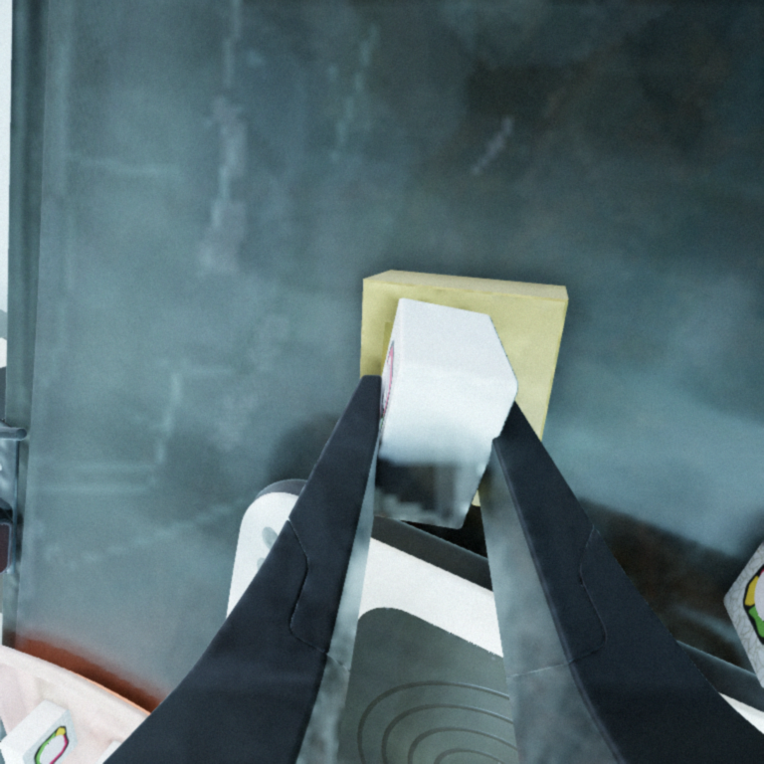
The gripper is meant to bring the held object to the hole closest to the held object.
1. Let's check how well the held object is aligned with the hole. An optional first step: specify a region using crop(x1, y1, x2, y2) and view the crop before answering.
crop(200, 160, 550, 510)
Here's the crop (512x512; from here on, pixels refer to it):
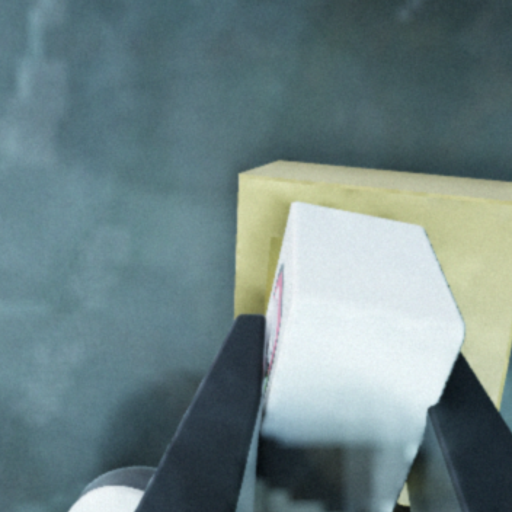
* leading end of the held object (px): [329, 311]
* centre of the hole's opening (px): [318, 339]
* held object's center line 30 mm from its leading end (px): [341, 432]
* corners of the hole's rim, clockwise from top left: [268, 236], [387, 251], [365, 438], [259, 415]

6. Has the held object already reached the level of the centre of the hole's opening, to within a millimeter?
no
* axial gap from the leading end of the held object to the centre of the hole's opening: 12.4 mm
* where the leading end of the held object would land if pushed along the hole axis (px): [346, 290]

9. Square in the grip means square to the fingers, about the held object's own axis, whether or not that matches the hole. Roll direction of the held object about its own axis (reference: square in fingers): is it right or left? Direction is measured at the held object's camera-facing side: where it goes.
right

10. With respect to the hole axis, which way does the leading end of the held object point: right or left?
left

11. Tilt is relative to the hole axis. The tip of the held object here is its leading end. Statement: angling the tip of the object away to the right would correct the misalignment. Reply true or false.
true

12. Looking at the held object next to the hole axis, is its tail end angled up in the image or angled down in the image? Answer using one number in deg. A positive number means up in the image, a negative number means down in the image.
-12

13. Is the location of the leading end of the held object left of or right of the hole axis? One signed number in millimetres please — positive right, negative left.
4.9

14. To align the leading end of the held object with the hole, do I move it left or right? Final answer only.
left

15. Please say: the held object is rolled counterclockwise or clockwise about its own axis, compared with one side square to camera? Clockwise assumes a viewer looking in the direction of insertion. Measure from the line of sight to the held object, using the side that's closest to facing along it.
clockwise

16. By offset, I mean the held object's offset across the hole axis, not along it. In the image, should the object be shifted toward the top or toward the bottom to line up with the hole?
Toward the bottom

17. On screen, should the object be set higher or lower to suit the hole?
lower

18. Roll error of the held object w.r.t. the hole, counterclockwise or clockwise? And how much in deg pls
clockwise, 10°

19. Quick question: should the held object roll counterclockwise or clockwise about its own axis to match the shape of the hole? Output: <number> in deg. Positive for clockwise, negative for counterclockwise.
-10
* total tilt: 21°
